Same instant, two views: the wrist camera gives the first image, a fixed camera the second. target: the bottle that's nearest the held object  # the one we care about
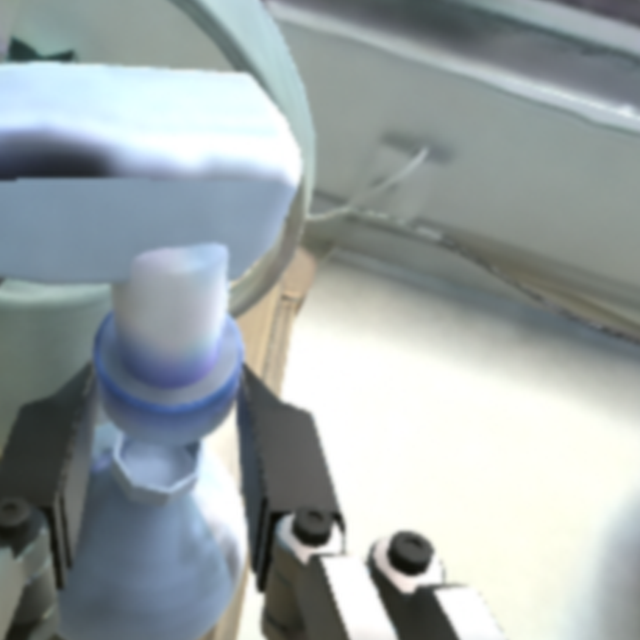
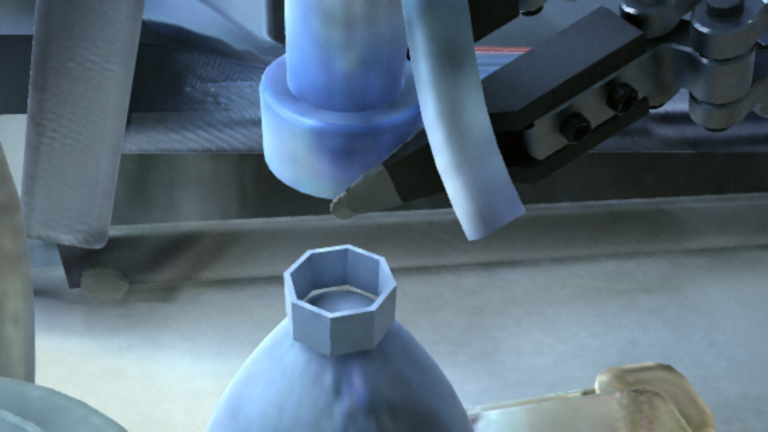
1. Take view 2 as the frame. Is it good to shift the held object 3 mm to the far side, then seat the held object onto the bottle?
No. Swing the held object's top 7° to the far side, pivoting on its lower end. Then make that move, and push it straight on.
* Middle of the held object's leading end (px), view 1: [167, 384]
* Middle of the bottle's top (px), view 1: [159, 448]
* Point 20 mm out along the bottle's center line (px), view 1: [169, 417]
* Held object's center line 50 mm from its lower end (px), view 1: [171, 225]
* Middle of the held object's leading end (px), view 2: [343, 148]
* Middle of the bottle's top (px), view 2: [340, 278]
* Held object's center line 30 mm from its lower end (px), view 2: [347, 10]
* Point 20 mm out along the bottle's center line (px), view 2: [339, 208]
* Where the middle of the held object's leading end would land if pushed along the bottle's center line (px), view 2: [343, 285]
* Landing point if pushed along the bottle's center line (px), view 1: [150, 447]
